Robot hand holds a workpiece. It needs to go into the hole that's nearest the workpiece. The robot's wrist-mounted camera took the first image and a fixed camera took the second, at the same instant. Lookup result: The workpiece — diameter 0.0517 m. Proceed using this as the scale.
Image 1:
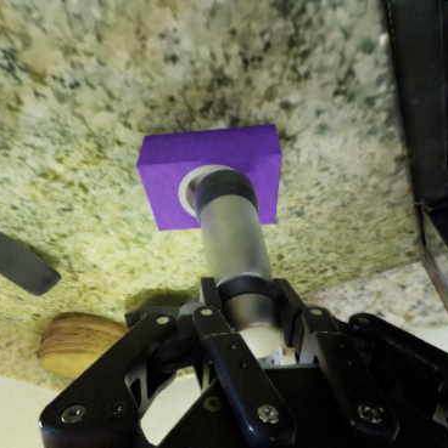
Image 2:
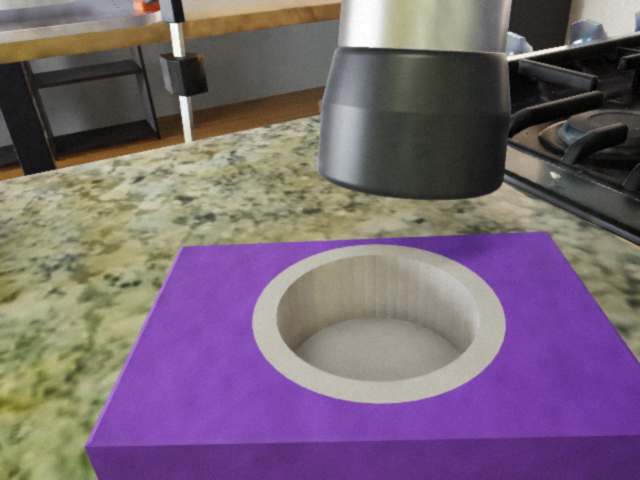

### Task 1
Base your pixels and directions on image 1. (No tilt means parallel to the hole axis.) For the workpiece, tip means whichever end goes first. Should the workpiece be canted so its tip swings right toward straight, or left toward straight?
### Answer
Right
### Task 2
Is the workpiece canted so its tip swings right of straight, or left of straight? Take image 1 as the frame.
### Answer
Left
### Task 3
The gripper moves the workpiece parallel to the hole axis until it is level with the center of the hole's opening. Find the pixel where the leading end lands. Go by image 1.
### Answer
(224, 176)
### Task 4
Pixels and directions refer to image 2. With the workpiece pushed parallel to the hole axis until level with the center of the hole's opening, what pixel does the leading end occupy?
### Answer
(405, 264)
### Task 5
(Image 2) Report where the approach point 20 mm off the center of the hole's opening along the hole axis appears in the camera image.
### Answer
(375, 246)
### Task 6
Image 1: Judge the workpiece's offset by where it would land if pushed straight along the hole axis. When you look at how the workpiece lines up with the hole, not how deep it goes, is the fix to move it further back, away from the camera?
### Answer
Yes
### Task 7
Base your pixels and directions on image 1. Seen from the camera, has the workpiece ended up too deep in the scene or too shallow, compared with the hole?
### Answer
Too shallow
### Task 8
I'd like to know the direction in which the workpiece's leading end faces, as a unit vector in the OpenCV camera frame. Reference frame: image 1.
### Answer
[-0.06, -0.66, 0.75]
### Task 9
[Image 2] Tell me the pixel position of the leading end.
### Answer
(407, 177)
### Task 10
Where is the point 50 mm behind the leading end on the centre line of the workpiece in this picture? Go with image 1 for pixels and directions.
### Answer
(231, 232)
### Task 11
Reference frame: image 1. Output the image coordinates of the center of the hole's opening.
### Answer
(214, 195)
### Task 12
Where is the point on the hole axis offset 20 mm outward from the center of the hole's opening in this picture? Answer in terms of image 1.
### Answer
(214, 210)
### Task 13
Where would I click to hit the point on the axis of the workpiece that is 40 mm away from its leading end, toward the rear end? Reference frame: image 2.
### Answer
(421, 26)
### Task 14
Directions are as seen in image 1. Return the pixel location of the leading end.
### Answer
(224, 197)
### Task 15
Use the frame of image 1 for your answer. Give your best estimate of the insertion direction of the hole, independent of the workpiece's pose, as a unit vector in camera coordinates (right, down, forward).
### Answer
[0.01, -0.79, 0.61]
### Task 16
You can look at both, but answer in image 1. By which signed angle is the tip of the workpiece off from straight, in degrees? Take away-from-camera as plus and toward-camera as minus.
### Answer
+11°
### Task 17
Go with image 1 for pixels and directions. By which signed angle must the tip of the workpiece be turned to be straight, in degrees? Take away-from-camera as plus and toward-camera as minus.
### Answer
-11°
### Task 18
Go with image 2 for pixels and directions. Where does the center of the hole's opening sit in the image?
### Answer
(375, 308)
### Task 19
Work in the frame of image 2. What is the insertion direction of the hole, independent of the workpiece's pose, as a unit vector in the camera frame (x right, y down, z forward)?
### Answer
[0.06, 0.86, 0.50]
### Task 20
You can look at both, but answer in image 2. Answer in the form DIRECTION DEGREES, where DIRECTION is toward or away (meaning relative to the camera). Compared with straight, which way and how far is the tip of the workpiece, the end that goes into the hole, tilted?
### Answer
toward 11
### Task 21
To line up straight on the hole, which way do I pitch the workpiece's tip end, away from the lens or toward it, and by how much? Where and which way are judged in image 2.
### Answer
Away from the lens, 11°
